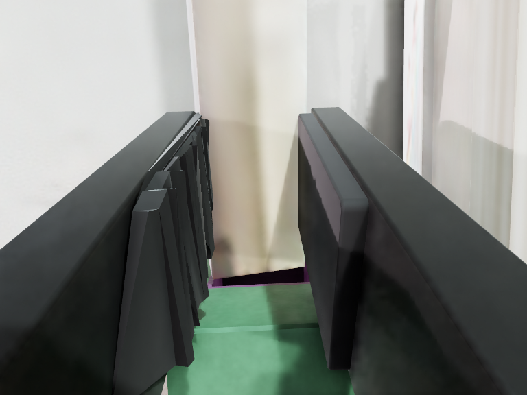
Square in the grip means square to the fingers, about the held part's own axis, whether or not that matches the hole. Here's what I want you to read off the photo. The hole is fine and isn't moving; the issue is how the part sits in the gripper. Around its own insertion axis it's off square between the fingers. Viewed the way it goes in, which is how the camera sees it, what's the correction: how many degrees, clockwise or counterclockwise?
12.8 degrees clockwise
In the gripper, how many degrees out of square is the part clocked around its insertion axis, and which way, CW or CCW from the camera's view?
12.8° CCW
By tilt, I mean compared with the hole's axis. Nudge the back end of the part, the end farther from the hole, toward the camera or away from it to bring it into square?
Away from it
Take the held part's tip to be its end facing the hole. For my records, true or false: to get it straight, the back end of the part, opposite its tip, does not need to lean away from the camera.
False
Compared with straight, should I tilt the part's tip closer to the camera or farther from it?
Closer to the camera.
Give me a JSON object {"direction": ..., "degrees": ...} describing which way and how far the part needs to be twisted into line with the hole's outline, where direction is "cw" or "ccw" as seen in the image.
{"direction": "cw", "degrees": 11.5}
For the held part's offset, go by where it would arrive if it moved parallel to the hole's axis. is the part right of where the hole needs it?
no
